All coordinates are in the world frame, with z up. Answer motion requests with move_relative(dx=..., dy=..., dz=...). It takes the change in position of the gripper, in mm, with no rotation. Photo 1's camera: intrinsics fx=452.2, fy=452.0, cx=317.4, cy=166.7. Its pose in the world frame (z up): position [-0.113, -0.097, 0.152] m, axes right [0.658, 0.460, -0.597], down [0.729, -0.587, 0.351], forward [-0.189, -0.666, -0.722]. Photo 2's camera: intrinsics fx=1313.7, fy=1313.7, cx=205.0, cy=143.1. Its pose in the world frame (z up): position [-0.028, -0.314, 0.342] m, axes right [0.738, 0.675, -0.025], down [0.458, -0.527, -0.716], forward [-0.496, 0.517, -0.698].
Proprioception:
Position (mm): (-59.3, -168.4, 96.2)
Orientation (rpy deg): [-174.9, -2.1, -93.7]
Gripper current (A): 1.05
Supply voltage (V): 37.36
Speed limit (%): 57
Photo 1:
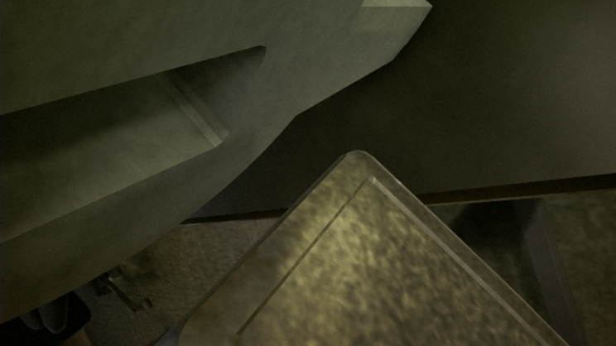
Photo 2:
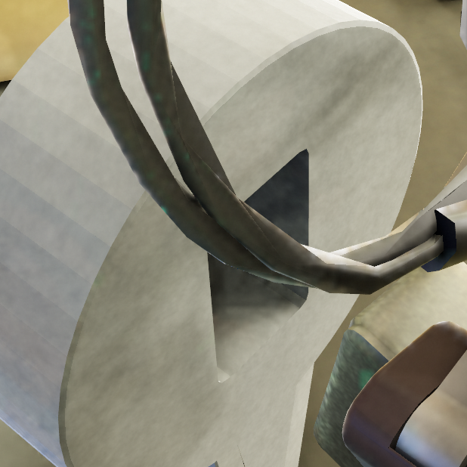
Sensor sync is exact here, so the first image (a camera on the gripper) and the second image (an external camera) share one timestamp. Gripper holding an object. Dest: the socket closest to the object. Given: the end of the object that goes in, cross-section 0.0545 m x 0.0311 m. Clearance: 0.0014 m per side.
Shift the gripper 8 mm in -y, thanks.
move_relative(dx=0.0, dy=-8.0, dz=0.0)

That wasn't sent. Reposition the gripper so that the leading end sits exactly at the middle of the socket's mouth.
move_relative(dx=-29.0, dy=-1.8, dz=2.9)

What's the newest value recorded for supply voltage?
37.36 V
